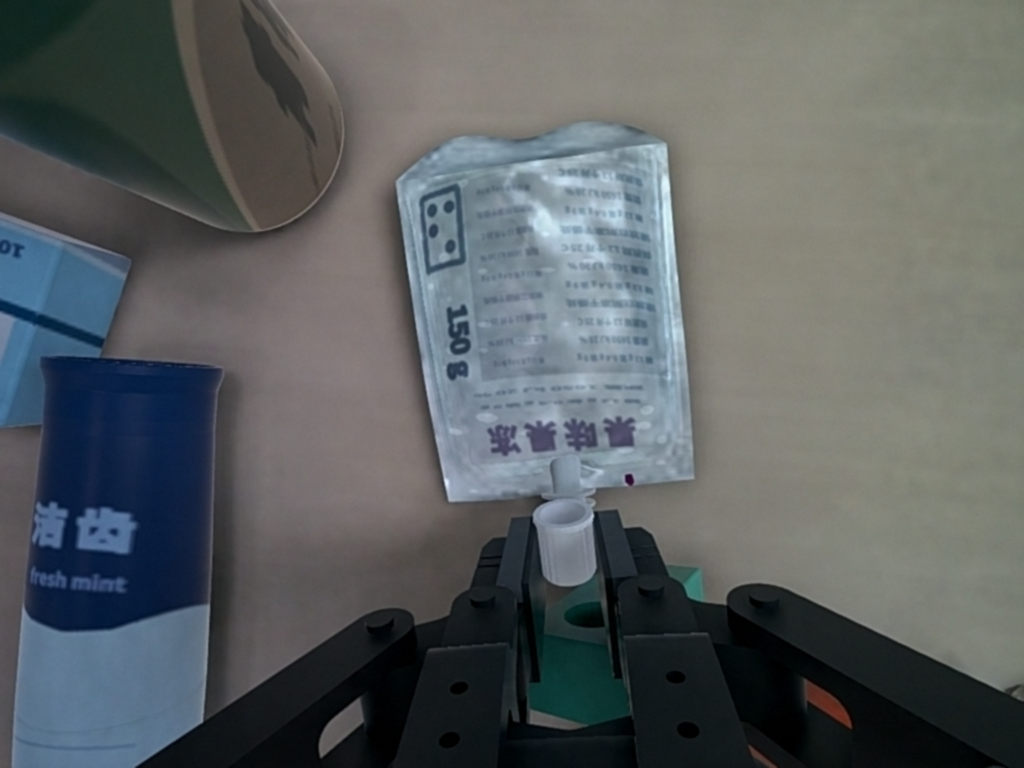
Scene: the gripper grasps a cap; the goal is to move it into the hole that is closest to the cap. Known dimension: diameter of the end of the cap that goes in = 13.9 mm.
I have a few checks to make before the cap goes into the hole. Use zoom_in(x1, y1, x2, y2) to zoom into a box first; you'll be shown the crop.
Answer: zoom_in(480, 460, 700, 680)
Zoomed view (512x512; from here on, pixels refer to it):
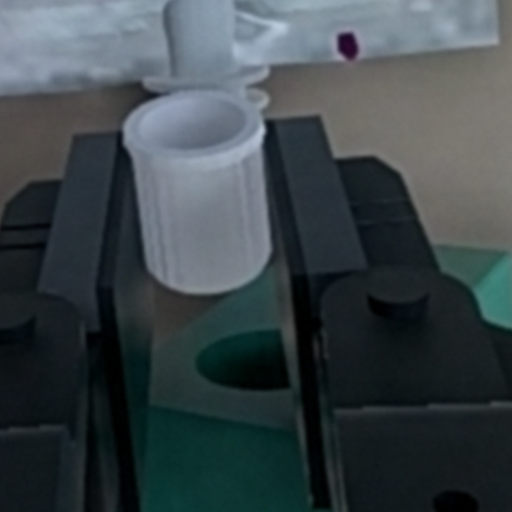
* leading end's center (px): [208, 262]
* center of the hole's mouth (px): [269, 358]
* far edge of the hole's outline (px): [264, 329]
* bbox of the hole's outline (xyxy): [194, 329, 345, 391]
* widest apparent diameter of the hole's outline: 151 px
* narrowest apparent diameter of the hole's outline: 61 px
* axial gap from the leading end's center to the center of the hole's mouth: 11 mm
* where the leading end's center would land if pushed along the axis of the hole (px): [219, 362]
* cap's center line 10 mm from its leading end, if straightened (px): [198, 172]
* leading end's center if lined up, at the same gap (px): [258, 258]

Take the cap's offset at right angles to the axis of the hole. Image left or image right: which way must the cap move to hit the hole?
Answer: Image right

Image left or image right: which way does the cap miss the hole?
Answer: Image left

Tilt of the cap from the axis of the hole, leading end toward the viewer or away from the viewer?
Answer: away

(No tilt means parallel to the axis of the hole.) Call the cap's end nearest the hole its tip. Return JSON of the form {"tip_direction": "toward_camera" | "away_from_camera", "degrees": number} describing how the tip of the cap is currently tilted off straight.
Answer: {"tip_direction": "away_from_camera", "degrees": 15}
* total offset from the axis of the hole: 5 mm
